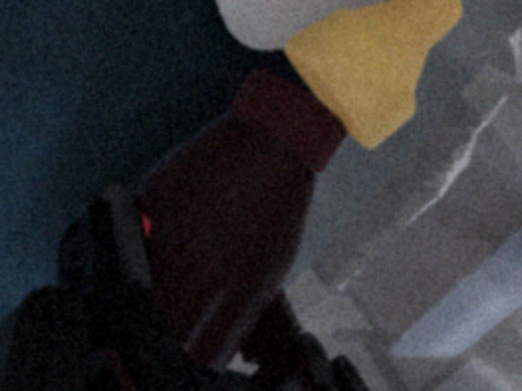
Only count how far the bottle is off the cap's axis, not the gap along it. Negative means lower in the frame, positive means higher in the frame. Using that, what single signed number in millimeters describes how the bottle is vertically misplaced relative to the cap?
+4.0 mm
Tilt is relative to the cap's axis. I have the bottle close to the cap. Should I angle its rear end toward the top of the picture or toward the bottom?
Top
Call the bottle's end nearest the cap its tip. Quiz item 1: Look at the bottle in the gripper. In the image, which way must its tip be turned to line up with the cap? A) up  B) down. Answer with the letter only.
B
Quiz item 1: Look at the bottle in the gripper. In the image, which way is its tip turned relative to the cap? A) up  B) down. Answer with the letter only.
A
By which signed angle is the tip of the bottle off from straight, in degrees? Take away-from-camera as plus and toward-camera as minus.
+9°
